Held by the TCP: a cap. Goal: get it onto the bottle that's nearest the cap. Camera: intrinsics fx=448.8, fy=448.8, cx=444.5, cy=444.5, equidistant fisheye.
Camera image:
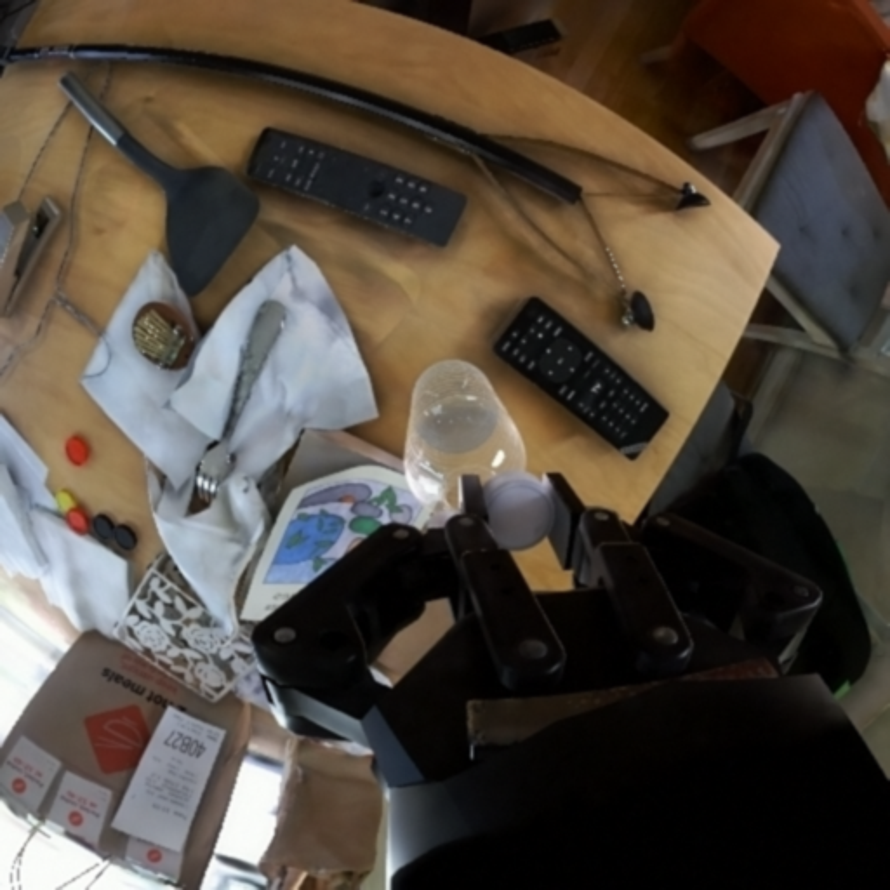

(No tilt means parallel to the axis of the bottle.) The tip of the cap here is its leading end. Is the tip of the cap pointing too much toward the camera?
No
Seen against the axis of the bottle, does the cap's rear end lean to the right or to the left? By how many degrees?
right, 2.0°
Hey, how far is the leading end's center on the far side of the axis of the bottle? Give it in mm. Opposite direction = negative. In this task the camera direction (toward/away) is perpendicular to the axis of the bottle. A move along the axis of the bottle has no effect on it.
-4.1
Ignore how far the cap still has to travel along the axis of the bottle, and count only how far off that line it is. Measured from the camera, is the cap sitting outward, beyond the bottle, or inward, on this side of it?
Inward
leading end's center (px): [512, 506]
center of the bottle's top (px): [471, 494]
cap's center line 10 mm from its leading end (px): [517, 516]
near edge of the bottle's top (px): [462, 466]
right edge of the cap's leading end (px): [548, 495]
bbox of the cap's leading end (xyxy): [474, 470, 549, 541]
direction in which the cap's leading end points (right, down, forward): [-0.03, -0.20, 0.98]
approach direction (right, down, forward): [-0.03, -0.33, 0.94]
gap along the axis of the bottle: 27.7 mm
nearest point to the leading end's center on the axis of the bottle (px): [477, 526]
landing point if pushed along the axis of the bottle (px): [501, 477]
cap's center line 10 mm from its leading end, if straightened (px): [517, 519]
